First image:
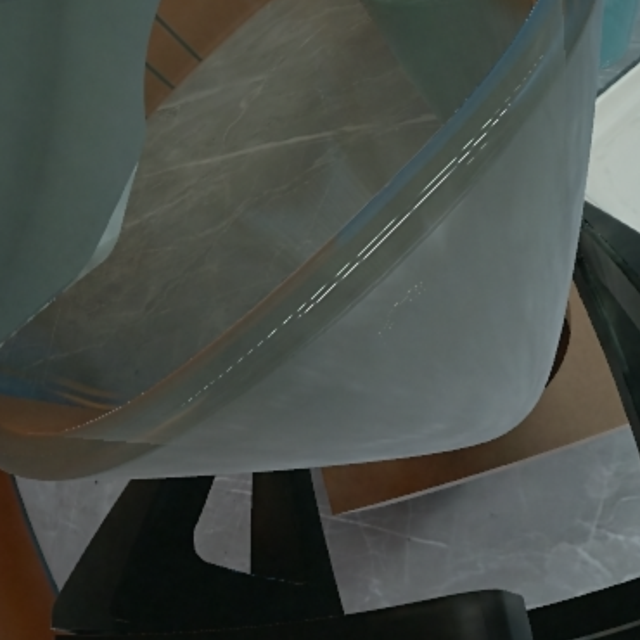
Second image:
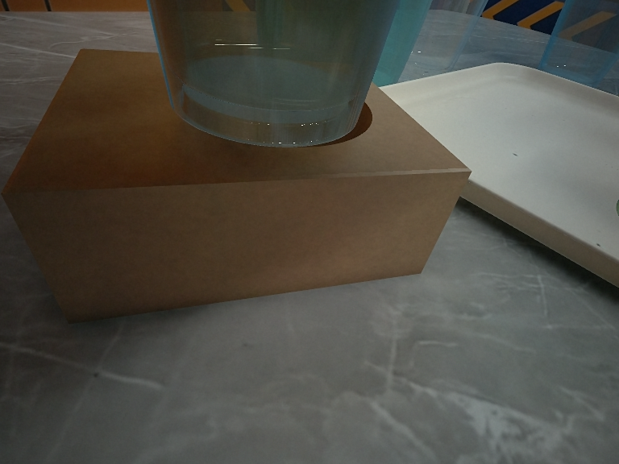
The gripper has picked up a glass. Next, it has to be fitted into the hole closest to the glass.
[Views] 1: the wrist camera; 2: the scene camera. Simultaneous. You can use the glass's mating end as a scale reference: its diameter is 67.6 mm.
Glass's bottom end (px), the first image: (462, 357)
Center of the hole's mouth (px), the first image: (470, 322)
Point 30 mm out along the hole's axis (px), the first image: (449, 293)
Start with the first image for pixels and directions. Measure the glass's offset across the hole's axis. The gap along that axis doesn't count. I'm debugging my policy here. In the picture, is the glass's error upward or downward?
Downward
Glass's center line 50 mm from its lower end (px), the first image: (417, 309)
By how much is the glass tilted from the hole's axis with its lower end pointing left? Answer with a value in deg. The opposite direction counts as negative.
0
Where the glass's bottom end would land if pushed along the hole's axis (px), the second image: (266, 113)
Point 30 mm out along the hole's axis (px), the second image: (285, 2)
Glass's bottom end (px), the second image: (267, 106)
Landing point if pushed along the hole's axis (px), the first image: (463, 358)
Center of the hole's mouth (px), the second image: (277, 99)
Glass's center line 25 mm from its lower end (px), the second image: (273, 19)
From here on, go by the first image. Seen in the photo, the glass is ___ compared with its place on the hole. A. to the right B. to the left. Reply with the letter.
B
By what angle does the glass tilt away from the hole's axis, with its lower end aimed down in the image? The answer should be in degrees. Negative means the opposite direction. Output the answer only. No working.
1
